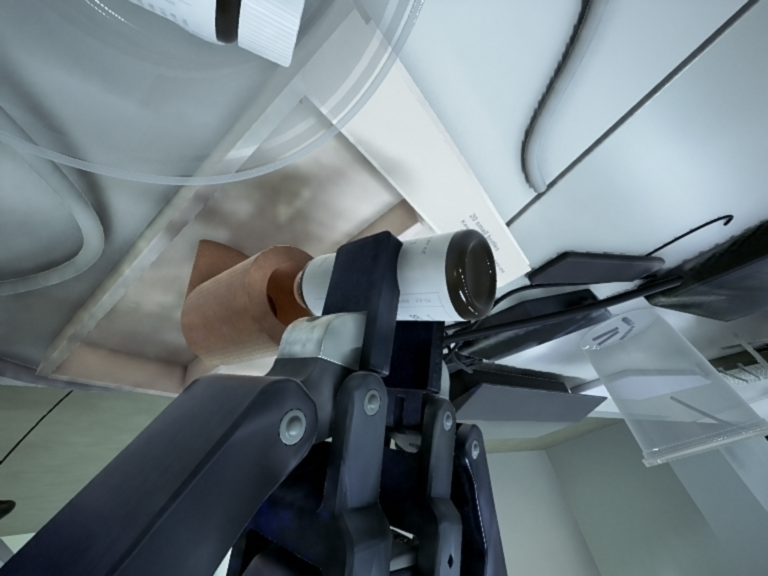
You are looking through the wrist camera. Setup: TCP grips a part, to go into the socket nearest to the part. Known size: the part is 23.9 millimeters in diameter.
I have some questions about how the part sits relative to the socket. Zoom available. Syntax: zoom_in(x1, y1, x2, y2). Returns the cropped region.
zoom_in(160, 70, 540, 450)
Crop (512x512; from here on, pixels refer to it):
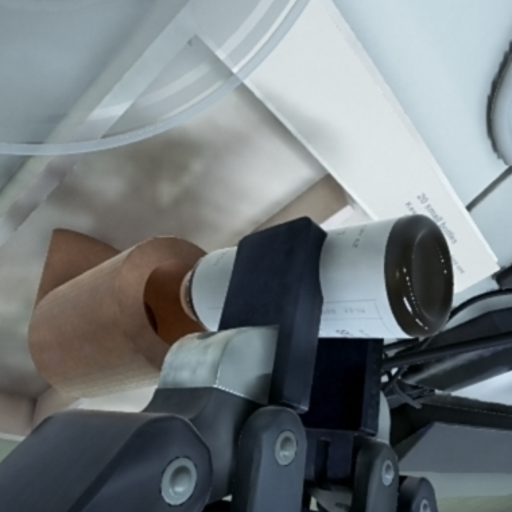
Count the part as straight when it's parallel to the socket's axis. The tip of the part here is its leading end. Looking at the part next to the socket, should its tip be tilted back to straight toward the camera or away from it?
Its tip should be tilted back toward the camera.
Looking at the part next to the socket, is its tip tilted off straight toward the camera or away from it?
Its tip is tilted off away from the camera.
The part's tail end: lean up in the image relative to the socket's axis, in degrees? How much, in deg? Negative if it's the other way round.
-9
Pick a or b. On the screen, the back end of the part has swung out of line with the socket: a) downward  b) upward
a
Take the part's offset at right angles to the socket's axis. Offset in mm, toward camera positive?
3.3 mm
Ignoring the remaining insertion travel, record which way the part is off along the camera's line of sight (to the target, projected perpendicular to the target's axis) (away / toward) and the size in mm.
Toward, 3.3 mm
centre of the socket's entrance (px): (184, 304)
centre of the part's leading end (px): (203, 294)
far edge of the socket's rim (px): (216, 293)
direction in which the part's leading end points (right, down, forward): [-0.77, 0.05, 0.64]
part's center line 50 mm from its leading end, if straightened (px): (348, 241)
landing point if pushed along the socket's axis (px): (175, 304)
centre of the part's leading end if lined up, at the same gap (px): (212, 294)
